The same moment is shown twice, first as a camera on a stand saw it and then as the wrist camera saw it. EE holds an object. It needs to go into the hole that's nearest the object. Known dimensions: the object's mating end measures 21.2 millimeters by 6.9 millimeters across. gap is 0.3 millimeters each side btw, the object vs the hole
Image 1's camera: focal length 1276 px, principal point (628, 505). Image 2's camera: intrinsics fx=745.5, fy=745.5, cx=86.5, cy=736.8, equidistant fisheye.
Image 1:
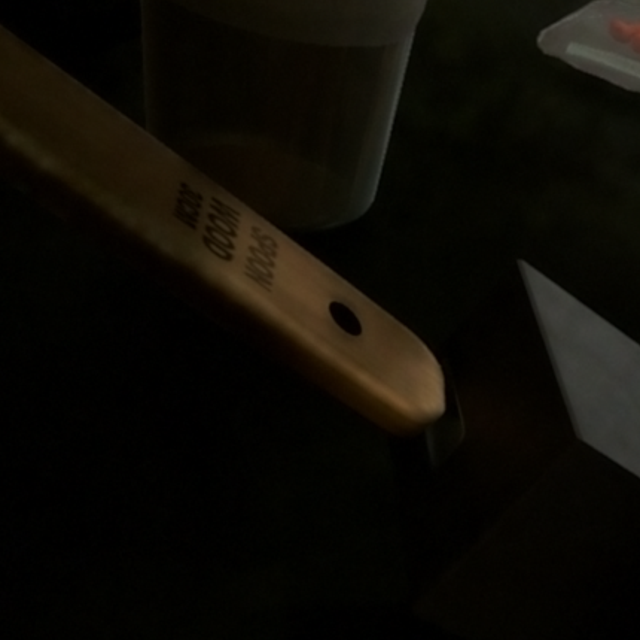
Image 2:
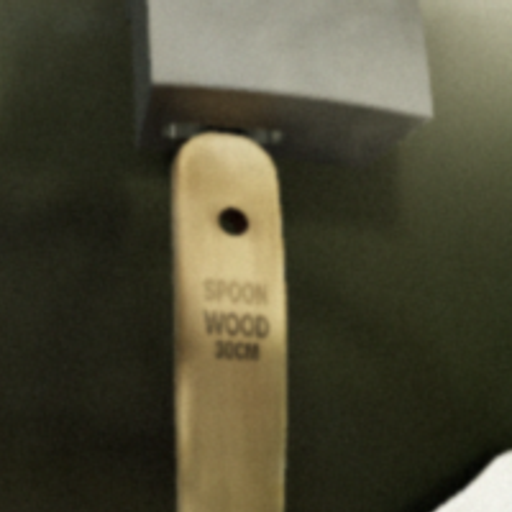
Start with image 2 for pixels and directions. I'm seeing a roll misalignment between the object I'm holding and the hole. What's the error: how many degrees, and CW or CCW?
8° CW

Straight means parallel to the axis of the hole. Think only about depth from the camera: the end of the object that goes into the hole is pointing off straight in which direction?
Away from the camera
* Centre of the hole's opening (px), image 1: (439, 411)
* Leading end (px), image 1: (433, 407)
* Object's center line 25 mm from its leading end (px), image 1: (305, 314)
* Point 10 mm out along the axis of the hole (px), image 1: (387, 380)
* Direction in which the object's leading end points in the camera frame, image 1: [0.65, 0.49, 0.58]
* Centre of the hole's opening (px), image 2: (223, 133)
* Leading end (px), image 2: (222, 138)
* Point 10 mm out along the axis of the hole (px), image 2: (224, 176)
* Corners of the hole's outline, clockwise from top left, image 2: (170, 123), (281, 132), (272, 144), (165, 136)
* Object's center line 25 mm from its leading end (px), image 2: (228, 247)
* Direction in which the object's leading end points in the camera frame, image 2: [-0.02, -0.94, -0.34]
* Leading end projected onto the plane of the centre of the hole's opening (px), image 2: (221, 133)
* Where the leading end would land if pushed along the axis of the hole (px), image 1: (439, 411)
